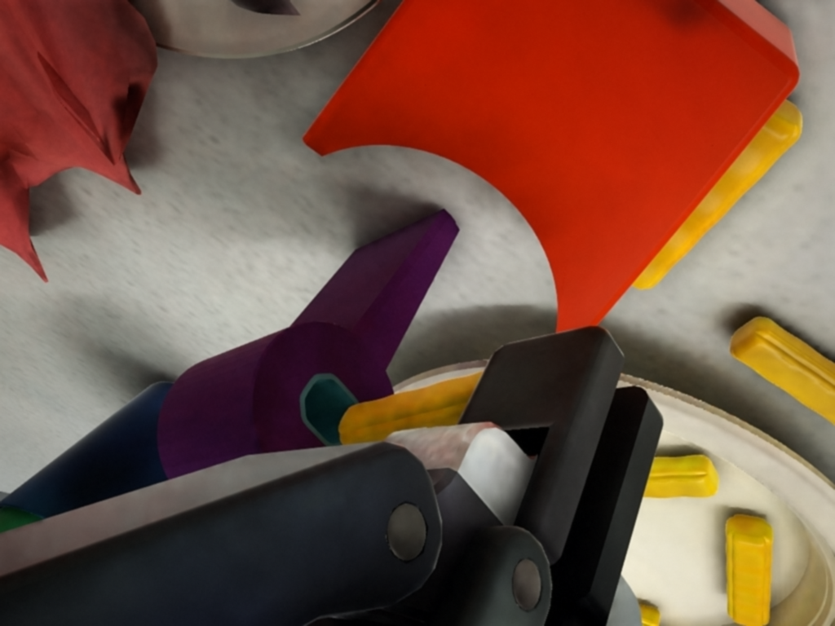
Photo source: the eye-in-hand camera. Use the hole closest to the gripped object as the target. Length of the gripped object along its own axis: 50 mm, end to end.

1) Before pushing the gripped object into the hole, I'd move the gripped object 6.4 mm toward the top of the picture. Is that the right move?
Not yet. Tilt the gripped object's tail end 5° to the near side, pivoting on its leading end. Then make that move, and slide it straight in.

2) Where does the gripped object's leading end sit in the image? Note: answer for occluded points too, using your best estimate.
x=355, y=437

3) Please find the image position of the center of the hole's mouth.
x=331, y=411

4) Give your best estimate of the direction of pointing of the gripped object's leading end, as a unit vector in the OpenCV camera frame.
[-0.76, 0.27, 0.59]

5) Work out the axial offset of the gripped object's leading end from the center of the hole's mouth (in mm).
5.9 mm

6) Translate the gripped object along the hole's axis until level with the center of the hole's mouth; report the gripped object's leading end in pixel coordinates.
x=337, y=441

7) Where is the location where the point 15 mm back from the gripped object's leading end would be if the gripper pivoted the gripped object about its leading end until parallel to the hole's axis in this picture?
x=407, y=427
